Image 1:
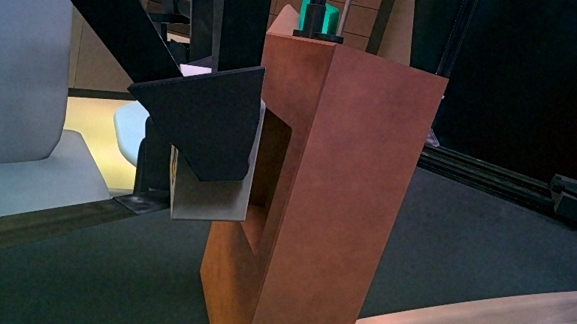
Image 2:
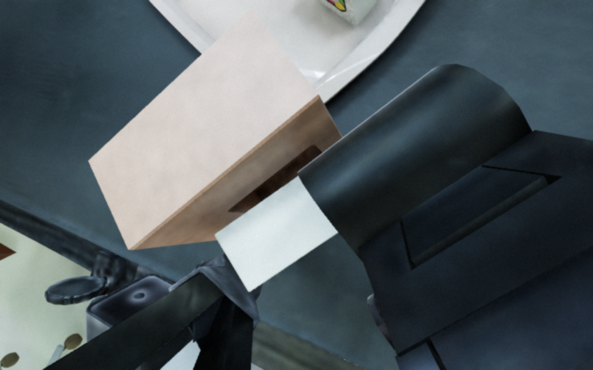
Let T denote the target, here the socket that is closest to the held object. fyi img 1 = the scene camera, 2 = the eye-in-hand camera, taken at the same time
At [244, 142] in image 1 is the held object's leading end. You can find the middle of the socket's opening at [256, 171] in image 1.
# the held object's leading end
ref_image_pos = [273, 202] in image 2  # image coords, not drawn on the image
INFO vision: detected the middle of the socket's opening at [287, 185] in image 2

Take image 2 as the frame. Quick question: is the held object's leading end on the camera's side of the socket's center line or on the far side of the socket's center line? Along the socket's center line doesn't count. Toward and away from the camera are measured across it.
Camera's side

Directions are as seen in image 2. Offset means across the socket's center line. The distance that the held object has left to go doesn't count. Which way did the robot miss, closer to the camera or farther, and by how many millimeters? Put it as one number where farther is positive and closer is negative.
-4.7 mm

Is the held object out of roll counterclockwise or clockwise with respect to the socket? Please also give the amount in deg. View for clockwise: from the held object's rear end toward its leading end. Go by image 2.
6° clockwise

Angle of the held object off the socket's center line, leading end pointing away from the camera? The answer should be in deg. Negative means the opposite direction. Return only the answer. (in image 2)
-7

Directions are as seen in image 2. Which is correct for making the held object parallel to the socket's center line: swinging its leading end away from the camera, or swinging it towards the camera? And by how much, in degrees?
7° away
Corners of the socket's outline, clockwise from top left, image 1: [257, 100], [293, 129], [255, 258], [231, 201]
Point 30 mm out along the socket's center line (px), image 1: [158, 155]
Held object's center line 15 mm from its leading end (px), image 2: [295, 236]
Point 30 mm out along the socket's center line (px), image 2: [330, 249]
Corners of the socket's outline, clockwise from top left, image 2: [226, 211], [313, 143], [335, 164], [269, 214]
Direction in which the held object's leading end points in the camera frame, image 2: [-0.55, -0.82, 0.16]
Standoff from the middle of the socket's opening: 4.1 mm
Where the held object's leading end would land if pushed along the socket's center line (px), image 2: [267, 194]
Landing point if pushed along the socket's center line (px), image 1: [256, 145]

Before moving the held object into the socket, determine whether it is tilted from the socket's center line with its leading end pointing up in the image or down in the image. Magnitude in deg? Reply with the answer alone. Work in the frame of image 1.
6° up

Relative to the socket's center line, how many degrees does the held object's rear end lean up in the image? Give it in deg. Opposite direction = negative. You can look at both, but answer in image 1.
-6
